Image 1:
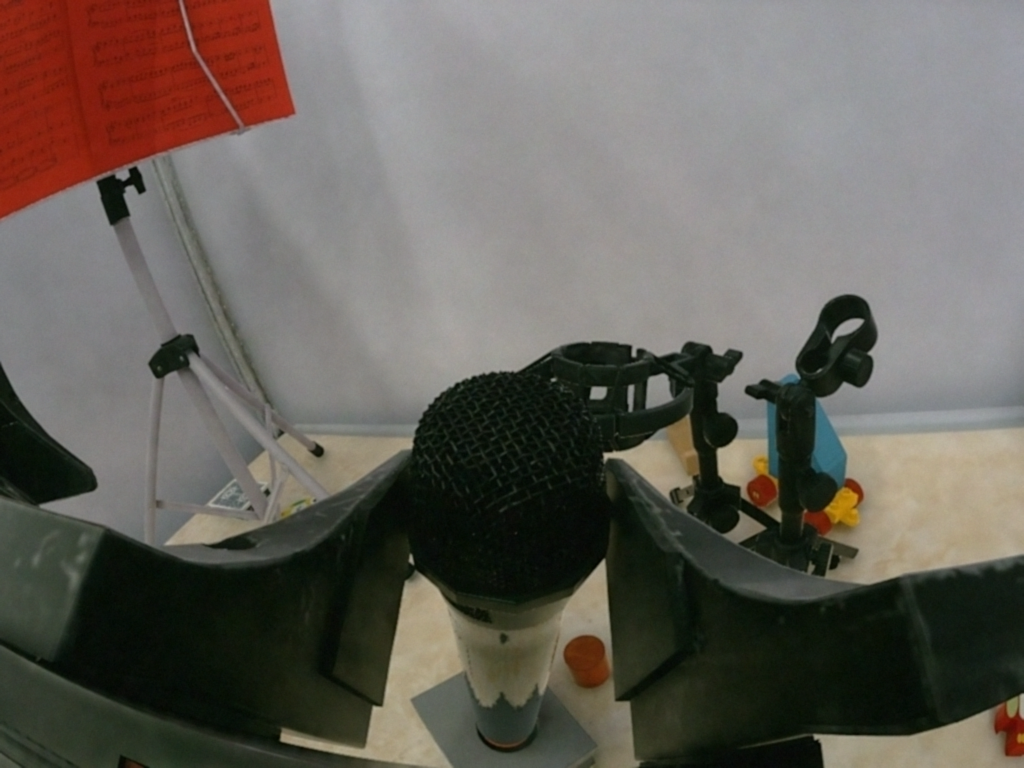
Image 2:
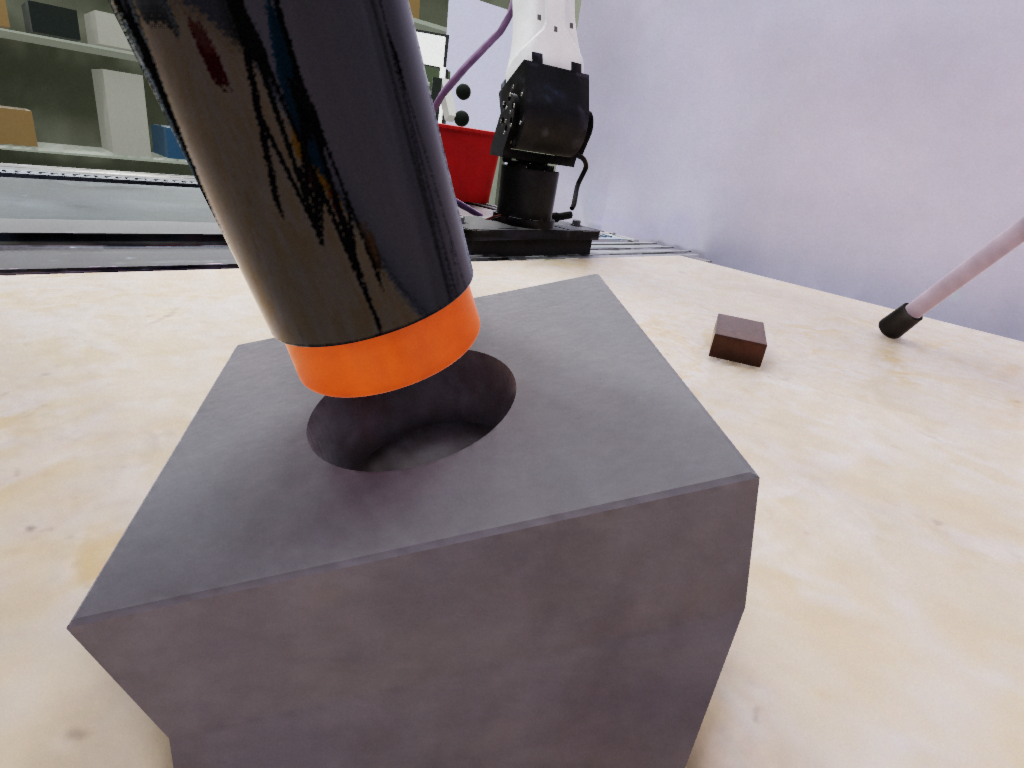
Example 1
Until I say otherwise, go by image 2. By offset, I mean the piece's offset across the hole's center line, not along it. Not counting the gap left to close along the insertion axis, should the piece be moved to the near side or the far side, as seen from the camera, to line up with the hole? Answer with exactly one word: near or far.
near

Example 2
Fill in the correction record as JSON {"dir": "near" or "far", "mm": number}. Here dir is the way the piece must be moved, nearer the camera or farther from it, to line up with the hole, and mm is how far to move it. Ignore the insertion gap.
{"dir": "near", "mm": 1.6}

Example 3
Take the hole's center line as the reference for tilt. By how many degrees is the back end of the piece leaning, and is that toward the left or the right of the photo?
2.5°, toward the left.

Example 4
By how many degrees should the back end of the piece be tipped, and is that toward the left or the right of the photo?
2.5°, toward the right.

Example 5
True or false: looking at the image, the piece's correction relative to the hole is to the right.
True

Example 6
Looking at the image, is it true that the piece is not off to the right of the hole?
Yes

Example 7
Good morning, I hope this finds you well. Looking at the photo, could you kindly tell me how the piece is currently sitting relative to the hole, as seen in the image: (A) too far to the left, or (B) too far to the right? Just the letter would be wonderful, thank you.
A
